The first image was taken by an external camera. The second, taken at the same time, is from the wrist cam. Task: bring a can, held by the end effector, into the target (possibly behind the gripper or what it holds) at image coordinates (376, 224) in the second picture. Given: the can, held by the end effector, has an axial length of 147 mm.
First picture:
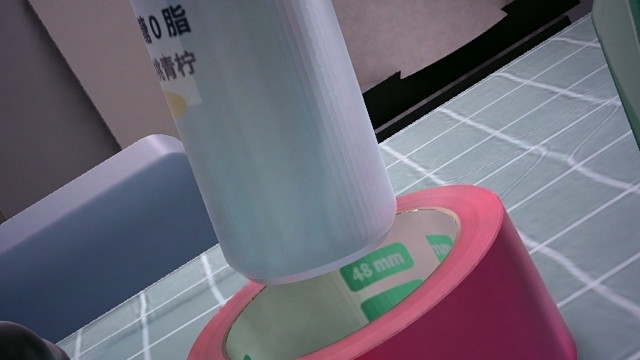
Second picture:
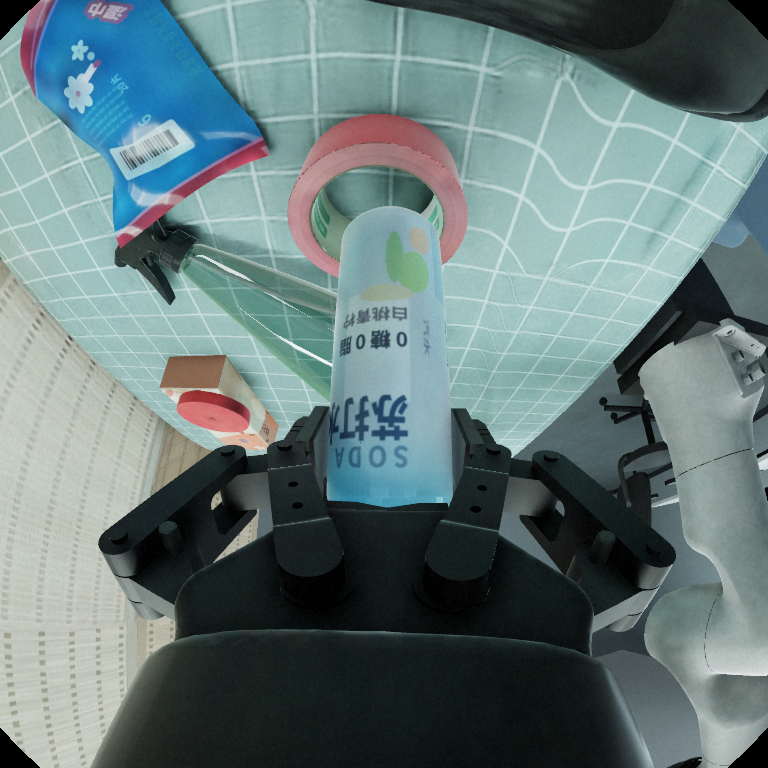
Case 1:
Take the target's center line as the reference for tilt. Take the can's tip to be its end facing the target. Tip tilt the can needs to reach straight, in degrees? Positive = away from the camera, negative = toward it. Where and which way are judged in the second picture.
+11°

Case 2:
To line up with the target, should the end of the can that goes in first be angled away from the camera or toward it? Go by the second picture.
away

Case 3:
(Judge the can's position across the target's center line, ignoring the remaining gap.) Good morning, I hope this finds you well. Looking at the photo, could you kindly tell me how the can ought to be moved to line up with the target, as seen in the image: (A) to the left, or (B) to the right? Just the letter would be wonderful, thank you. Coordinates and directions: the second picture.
A
